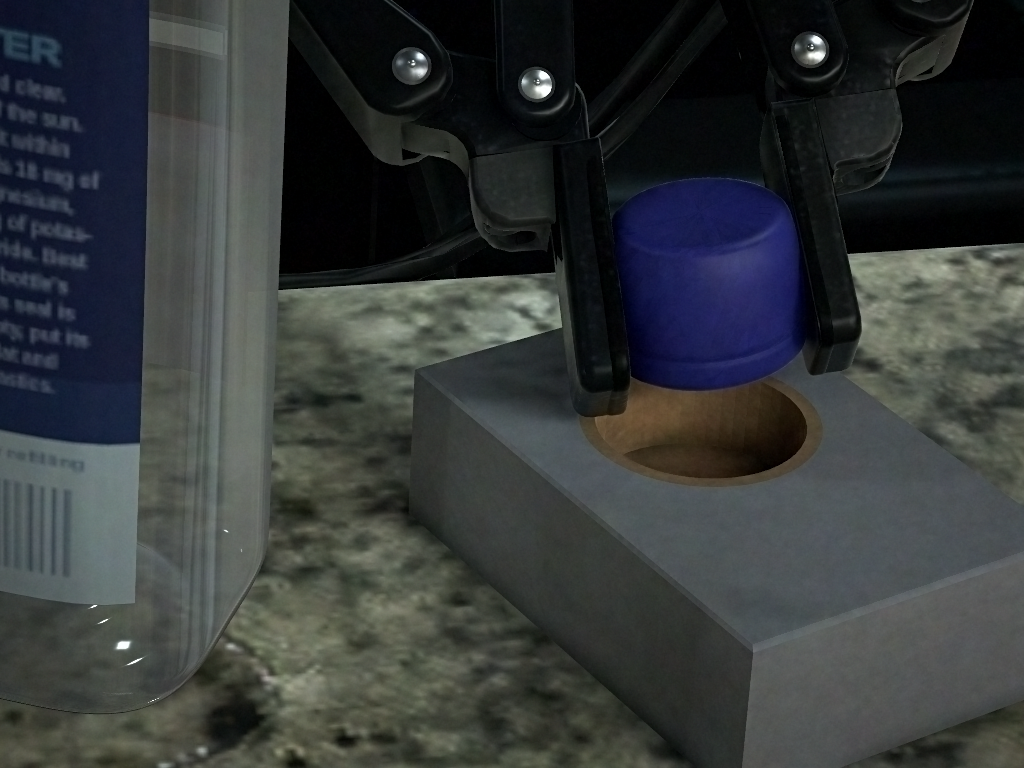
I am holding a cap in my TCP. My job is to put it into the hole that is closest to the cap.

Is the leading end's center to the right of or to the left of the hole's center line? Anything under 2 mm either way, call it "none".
none

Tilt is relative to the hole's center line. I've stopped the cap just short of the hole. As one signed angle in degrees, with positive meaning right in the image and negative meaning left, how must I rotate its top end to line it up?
8°

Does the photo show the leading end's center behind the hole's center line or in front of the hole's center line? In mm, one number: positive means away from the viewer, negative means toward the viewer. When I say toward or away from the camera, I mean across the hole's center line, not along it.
0
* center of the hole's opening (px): [701, 422]
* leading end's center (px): [708, 348]
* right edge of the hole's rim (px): [808, 431]
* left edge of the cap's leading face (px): [609, 352]
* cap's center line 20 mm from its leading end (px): [698, 232]
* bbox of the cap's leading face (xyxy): [610, 301, 806, 398]
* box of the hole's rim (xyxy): [594, 368, 807, 478]
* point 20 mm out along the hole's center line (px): [711, 308]
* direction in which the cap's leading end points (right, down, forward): [0.10, 0.86, 0.49]
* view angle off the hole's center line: 59 deg
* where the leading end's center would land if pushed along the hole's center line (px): [701, 422]
